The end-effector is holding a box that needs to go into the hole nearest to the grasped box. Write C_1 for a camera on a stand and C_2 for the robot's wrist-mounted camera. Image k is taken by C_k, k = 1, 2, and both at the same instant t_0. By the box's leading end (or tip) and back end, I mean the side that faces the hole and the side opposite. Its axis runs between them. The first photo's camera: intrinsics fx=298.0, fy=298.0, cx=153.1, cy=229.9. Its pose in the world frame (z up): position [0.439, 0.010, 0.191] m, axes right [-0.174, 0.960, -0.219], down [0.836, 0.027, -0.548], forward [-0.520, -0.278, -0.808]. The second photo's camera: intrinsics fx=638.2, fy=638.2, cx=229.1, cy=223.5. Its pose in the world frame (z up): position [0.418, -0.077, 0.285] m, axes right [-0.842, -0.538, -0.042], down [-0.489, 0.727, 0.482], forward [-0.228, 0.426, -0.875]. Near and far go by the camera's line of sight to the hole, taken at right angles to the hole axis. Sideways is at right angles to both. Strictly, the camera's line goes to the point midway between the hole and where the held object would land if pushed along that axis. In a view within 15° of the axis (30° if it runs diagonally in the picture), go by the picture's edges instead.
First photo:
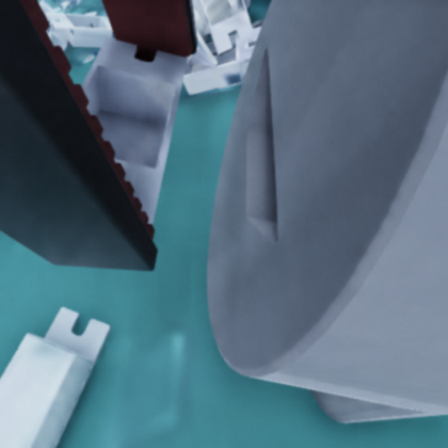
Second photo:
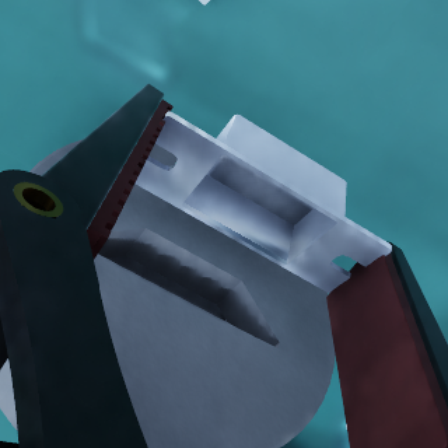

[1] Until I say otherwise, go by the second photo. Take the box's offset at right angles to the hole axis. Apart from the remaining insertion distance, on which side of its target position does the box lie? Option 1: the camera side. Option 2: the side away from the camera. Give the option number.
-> 2
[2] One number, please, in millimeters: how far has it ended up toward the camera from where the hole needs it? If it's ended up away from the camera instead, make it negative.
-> -7.1 mm
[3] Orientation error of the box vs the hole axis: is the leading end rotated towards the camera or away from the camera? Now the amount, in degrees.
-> away, 1.1 degrees
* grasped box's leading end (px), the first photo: [169, 144]
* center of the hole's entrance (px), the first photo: [258, 144]
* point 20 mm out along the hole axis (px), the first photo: [175, 128]
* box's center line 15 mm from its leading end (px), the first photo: [113, 133]
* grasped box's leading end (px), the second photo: [237, 220]
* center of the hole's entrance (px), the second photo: [188, 275]
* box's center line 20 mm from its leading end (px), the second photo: [279, 174]
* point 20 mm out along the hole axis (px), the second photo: [224, 236]
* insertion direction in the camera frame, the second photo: [-0.50, 0.55, 0.67]
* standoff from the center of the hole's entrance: 20.6 mm
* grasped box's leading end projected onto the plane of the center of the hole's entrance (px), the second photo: [200, 261]
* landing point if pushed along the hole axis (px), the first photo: [248, 159]
